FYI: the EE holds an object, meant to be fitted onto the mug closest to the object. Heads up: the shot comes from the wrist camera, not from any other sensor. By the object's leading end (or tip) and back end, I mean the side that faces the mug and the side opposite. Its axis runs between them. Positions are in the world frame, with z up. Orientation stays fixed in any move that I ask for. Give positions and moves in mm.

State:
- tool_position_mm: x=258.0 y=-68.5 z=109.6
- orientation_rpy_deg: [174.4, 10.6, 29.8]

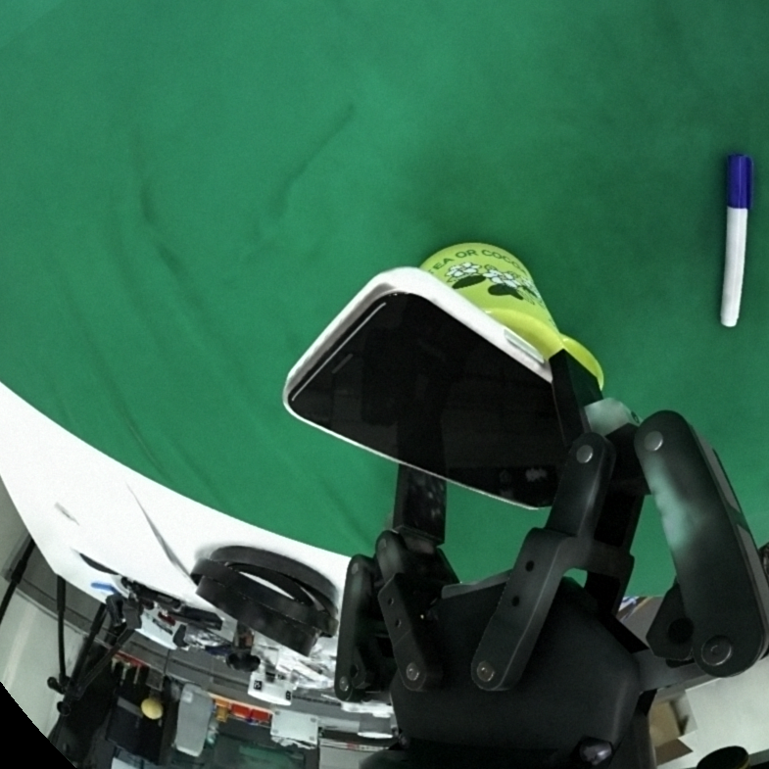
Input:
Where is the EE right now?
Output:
x=258.0 y=-68.5 z=109.6

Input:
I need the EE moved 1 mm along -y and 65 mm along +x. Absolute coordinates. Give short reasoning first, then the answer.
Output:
Now at x=258.0 y=-68.5 z=109.6
Move by x=65.0 y=-1.0 z=0.0
x: 258.0 + 65.0 = 323.0
y: -68.5 - 1.0 = -69.5
z: 109.6 + 0.0 = 109.6
Final answer: x=323.0 y=-69.5 z=109.6

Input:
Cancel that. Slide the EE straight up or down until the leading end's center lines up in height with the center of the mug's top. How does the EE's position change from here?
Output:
x=0.0 y=0.0 z=-28.2
